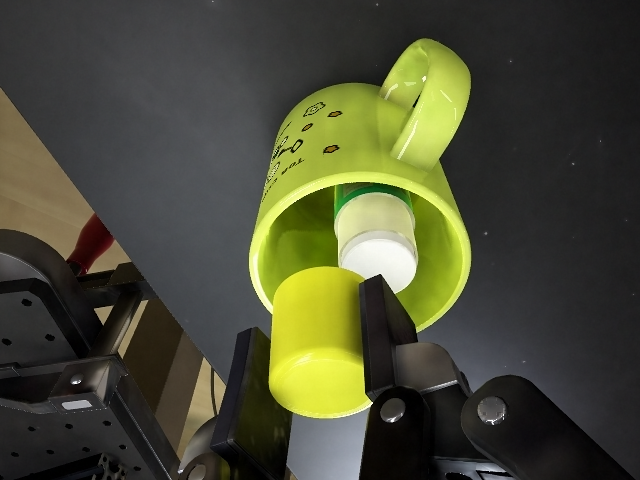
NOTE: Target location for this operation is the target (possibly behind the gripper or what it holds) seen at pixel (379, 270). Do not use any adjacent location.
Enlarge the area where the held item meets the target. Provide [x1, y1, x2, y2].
[140, 160, 450, 470]
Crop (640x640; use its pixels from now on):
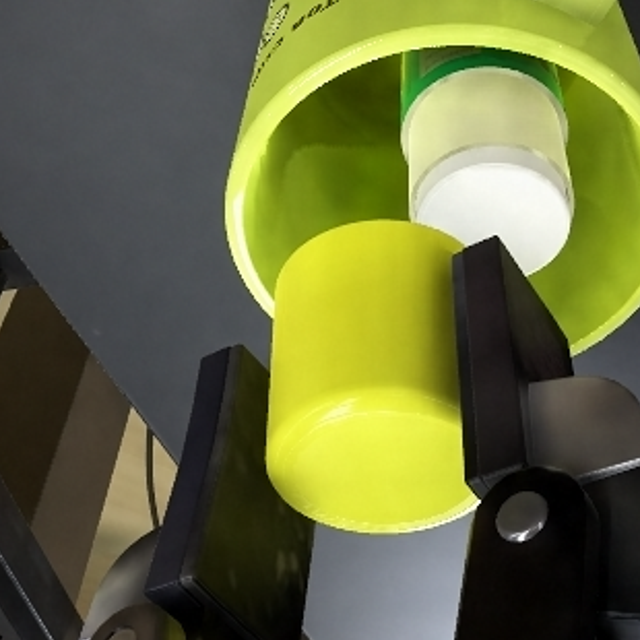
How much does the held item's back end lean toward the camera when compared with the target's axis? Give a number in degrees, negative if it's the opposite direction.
-5
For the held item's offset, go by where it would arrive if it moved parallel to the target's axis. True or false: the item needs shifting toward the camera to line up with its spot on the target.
False
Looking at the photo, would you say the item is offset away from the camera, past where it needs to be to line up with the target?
No
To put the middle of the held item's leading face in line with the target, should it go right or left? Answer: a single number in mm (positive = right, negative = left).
17.3
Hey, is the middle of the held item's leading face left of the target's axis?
Yes
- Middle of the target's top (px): (493, 228)
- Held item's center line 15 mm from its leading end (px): (384, 379)
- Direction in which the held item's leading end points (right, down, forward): [-0.02, -0.66, 0.75]
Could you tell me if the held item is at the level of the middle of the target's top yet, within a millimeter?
No
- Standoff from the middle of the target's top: 19.4 mm
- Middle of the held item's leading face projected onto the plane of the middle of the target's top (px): (384, 211)
